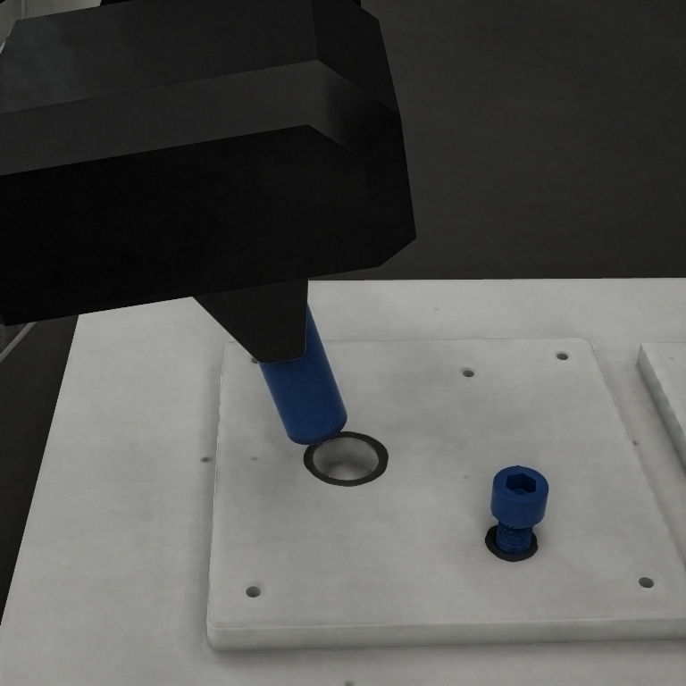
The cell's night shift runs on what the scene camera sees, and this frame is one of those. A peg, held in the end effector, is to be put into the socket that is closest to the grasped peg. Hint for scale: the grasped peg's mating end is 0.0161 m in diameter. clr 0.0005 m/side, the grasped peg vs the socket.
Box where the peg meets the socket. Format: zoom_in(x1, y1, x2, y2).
zoom_in(230, 320, 430, 520)
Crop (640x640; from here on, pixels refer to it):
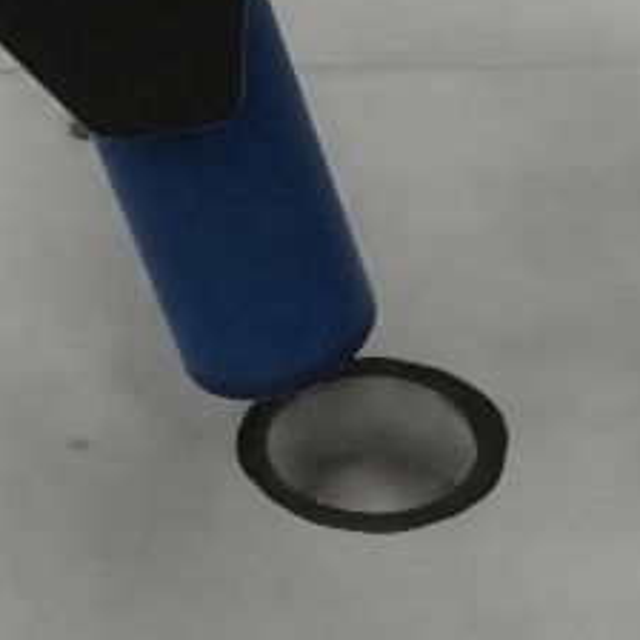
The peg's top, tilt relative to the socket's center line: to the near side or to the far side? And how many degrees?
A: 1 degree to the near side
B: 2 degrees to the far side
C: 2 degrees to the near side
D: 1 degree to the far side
C
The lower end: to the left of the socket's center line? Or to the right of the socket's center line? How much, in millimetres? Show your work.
Lower end at (280, 334), socket at (372, 442)
Gap along the axis ≈ 13.0 mm
Pushed straight in, it lands at (278, 460)
Its miss has a component of 93.3 px left
Scale that way ≈ 12.35 px/mm
Offset = 93.3 / 12.35 = 7.6 mm
Final answer: left, 7.6 mm
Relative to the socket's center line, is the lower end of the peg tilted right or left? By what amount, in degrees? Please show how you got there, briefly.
Lower end at (280, 334)
20 mm back along its center line: (207, 139)
If it were straight, that would be at (283, 126)
The difference has a component of 75.1 px left
At about 13.25 px/mm, that's 75.1 / 13.25 = 5.7 mm
Its top leans asin(5.7 / 20) = 17° that way, so its lower end points right
Final answer: right, 17 degrees
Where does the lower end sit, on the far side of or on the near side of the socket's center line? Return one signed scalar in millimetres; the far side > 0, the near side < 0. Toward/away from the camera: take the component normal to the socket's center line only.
-2.5
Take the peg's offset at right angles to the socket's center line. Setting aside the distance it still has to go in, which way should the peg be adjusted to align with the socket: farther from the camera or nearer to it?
Farther
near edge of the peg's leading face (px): (278, 402)
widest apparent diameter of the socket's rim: 211 px
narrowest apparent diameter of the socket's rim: 136 px
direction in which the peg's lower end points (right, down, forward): [0.26, 0.78, 0.58]
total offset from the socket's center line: 7.9 mm
